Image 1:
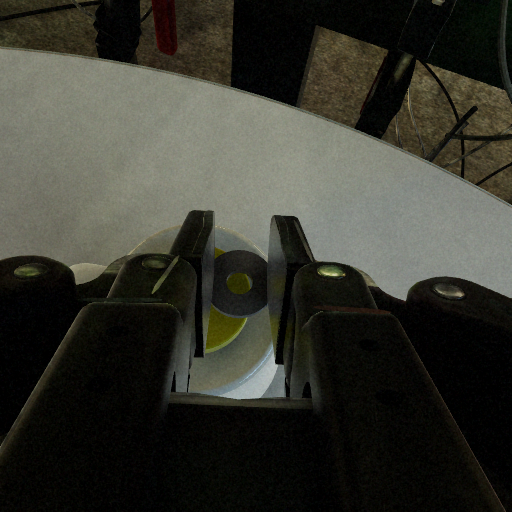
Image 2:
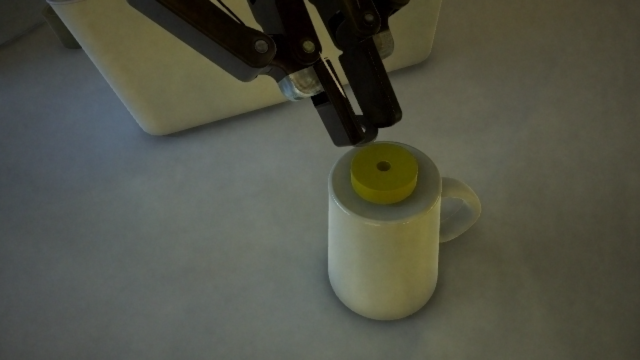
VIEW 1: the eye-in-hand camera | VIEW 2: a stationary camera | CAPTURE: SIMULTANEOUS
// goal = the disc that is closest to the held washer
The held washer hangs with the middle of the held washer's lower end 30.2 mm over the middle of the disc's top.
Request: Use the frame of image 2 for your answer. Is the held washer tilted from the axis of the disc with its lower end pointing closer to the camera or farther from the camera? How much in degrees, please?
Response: Farther, 6°
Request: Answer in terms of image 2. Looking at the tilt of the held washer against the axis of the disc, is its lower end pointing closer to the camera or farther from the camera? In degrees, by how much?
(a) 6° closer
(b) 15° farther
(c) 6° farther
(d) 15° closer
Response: c
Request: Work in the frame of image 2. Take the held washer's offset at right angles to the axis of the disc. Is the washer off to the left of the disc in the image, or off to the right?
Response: It's off to the left.
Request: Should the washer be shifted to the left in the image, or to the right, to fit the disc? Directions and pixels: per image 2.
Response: It should be shifted to the right.
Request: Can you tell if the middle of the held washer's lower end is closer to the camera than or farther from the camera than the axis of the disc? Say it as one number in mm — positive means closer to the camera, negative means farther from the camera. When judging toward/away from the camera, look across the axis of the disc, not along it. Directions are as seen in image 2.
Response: 5.5
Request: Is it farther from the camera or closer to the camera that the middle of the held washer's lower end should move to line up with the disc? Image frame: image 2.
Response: Farther
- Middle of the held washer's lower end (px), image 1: (239, 284)
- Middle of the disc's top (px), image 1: (196, 295)
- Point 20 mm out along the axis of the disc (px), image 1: (193, 279)
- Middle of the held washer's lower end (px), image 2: (358, 131)
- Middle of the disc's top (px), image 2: (383, 165)
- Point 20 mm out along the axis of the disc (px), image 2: (384, 138)
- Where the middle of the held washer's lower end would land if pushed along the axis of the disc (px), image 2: (360, 173)
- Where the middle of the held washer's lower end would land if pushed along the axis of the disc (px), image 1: (236, 307)
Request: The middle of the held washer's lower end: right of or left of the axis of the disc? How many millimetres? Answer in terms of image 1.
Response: Right, 13.3 mm
